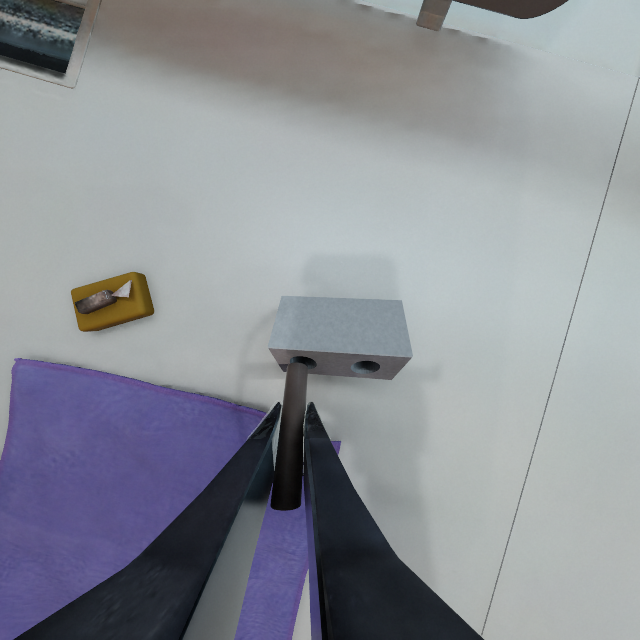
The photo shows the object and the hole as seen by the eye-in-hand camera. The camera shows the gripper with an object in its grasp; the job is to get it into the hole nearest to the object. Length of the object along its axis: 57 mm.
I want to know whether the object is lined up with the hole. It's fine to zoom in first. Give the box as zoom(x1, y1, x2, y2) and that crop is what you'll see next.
zoom(190, 300, 400, 510)
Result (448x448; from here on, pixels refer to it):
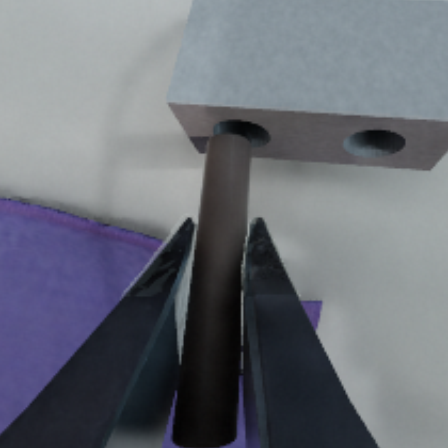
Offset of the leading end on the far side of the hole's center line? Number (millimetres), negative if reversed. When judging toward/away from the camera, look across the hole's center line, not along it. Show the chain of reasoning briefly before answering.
Leading end at (229, 144), hole at (241, 135)
Gap along the axis ≈ 0.8 mm
Pushed straight in, it lands at (230, 141)
Its miss has a component of 7.8 px away from the camera
Scale that way ≈ 1.3 px/mm
Offset = 7.8 / 1.3 = 6.0 mm
Answer: 6.0
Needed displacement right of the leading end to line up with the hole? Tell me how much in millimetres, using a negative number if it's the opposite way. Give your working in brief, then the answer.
Leading end at (229, 144), hole at (241, 135)
Gap along the axis ≈ 0.8 mm
Pushed straight in, it lands at (230, 141)
Its miss has a component of 10.4 px left
Scale that way ≈ 3.76 px/mm
Offset = 10.4 / 3.76 = 2.8 mm
Answer: 2.8
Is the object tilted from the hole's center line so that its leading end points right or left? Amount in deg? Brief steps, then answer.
Leading end at (229, 144)
50 mm back along its center line: (209, 386)
If it were straight, that would be at (190, 384)
The difference has a component of 19.6 px right
At about 5.03 px/mm, that's 19.6 / 5.03 = 3.9 mm
Its tail end leans asin(3.9 / 50) = 4° that way, so its leading end points left
Answer: Left, 4°
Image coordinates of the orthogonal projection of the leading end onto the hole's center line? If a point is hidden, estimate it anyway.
(241, 137)
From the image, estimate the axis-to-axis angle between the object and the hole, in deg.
5°
